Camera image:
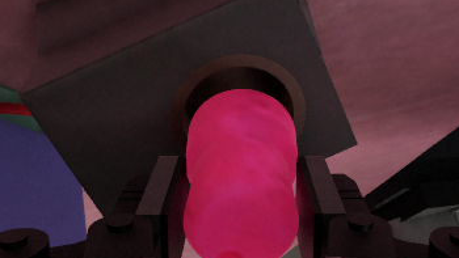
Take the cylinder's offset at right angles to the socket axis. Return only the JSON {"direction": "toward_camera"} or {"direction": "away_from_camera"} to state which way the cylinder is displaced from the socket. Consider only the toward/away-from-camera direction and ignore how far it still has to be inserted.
{"direction": "away_from_camera"}
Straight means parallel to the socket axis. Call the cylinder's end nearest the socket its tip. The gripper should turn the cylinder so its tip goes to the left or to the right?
So the tip goes to the left.
